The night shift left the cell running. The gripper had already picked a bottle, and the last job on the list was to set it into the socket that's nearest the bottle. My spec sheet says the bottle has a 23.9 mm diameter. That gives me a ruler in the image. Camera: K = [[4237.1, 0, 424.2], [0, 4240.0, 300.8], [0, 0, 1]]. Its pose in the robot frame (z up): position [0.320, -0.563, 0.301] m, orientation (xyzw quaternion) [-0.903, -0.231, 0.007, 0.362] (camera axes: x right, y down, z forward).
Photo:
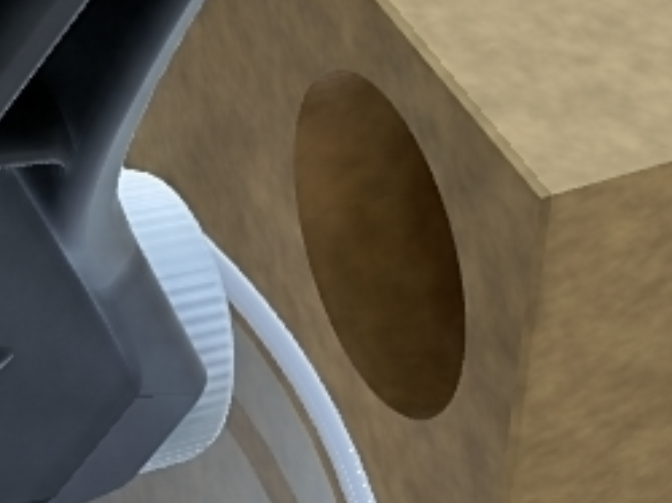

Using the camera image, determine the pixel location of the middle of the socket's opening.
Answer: (377, 245)
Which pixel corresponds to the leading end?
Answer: (163, 312)
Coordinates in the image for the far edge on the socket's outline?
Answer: (309, 264)
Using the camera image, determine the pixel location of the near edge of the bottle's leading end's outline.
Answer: (231, 294)
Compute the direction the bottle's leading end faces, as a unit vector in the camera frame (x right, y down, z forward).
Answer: [0.83, -0.20, 0.51]
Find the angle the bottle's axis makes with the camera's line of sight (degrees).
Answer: 63
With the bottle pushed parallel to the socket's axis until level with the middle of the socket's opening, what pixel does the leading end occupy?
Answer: (369, 254)
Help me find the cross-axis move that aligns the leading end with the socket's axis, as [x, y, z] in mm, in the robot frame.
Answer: [0.5, -0.4, 1.6]
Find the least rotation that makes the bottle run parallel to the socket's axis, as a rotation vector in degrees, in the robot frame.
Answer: [6, -4, -2]
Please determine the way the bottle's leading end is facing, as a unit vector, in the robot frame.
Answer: [0.57, 0.81, -0.12]
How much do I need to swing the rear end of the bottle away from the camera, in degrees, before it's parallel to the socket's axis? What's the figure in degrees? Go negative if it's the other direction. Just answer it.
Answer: +7
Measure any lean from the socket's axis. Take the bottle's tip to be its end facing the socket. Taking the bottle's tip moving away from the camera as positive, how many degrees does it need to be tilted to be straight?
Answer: -7°
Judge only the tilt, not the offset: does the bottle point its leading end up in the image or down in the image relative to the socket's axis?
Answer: Down
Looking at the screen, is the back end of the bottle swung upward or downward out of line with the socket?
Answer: upward
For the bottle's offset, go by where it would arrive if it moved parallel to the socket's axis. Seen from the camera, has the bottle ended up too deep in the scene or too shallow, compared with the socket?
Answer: Too deep
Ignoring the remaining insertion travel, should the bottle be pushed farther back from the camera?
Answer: No.
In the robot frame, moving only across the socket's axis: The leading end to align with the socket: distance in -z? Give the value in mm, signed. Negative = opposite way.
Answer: -1.6
